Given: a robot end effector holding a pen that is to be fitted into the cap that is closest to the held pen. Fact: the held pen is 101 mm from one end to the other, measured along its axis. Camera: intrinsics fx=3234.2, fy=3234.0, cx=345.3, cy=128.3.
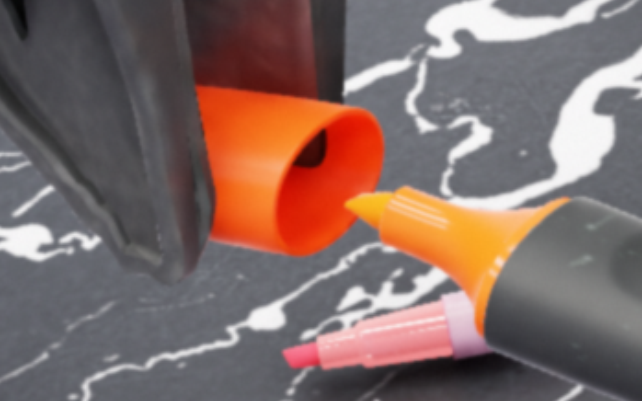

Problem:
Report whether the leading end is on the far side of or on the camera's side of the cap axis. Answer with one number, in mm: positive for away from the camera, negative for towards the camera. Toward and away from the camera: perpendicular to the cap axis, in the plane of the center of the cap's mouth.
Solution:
-3

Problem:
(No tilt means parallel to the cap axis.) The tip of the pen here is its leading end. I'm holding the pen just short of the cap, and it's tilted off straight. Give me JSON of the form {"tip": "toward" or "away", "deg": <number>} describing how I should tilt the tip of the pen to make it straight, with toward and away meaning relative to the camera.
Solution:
{"tip": "away", "deg": 6}

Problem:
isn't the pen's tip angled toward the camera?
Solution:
yes

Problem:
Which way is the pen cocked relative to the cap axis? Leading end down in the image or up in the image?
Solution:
Up

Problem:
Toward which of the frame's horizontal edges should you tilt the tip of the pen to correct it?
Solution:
Toward the bottom edge

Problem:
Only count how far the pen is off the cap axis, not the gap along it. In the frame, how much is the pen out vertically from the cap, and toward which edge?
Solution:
2 mm, toward the bottom edge

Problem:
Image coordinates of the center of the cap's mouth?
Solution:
(330, 181)

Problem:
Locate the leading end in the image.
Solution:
(352, 198)

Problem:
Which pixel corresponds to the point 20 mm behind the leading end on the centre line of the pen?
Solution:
(488, 252)

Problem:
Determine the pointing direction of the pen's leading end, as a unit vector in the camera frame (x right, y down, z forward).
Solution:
[-0.84, -0.33, 0.43]

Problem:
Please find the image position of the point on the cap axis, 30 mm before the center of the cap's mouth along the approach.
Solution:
(533, 218)

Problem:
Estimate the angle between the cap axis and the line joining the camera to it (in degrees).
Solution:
58

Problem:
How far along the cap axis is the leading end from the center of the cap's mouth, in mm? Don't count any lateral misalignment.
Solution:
6 mm

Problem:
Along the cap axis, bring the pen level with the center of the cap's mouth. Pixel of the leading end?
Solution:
(314, 191)
